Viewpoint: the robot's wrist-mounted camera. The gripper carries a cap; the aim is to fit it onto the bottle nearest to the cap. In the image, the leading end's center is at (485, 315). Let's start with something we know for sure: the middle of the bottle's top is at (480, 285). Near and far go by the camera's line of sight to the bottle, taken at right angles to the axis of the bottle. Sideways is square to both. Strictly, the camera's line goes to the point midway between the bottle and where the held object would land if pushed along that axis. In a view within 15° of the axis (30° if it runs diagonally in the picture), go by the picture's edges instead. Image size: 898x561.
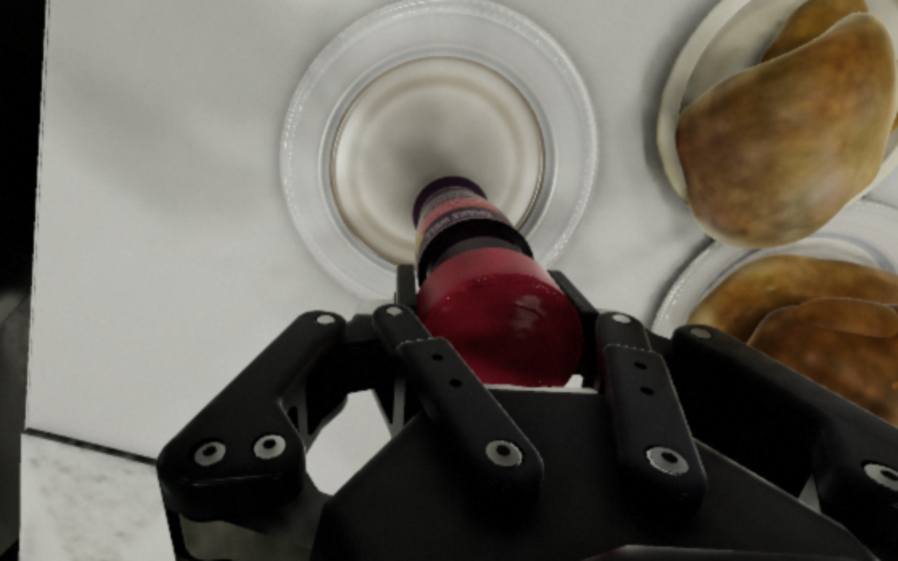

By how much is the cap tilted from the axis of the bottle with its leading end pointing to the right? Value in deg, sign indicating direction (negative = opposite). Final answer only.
0

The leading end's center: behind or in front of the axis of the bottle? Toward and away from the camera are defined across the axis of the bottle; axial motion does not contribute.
In front

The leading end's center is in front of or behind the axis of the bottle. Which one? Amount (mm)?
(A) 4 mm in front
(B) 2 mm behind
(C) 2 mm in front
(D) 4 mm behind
A
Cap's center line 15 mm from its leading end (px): (494, 339)
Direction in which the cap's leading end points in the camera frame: [0.02, -0.37, 0.93]
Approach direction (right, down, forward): [0.02, -0.37, 0.93]
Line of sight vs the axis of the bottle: 27°
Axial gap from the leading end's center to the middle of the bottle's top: 30 mm
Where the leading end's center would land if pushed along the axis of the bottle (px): (471, 278)
